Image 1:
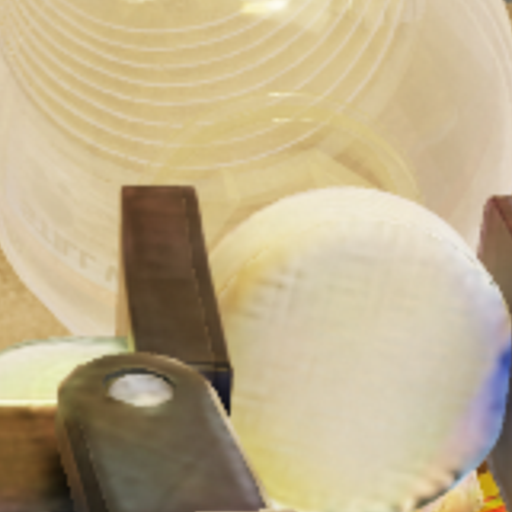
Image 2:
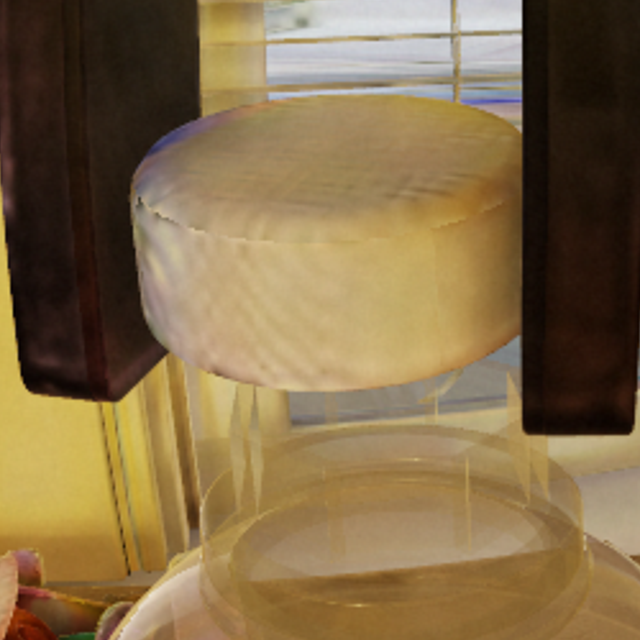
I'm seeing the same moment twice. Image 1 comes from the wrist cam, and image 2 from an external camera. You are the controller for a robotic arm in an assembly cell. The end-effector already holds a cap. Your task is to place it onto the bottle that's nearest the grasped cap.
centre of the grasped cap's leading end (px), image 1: [336, 340]
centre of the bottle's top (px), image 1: [293, 291]
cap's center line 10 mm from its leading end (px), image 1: [355, 376]
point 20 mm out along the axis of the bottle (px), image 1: [324, 393]
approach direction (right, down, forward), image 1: [0.01, -0.43, 0.90]
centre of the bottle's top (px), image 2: [386, 400]
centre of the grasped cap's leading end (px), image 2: [344, 287]
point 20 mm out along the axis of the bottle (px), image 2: [376, 130]
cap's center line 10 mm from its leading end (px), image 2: [334, 157]
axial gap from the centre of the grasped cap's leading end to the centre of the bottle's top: 0.83 cm
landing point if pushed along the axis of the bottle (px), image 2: [349, 393]
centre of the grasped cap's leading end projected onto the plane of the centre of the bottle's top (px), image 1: [322, 300]

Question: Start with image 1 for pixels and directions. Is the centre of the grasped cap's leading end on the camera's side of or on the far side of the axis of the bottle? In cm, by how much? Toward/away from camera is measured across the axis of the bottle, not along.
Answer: far side, 0.19 cm

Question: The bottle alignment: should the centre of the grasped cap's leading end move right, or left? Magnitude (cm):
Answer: left, 0.24 cm

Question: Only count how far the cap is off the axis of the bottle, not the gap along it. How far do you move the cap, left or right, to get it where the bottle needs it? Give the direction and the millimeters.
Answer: 2.4 mm left

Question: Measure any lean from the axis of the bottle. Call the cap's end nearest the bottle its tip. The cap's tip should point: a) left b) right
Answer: b

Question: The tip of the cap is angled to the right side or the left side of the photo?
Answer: It is angled to the left side.

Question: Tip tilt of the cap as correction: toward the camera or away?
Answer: As correction, the tip should be tilted 9° toward the camera.

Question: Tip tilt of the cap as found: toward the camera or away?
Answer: As found, the tip is tilted 9° away from the camera.
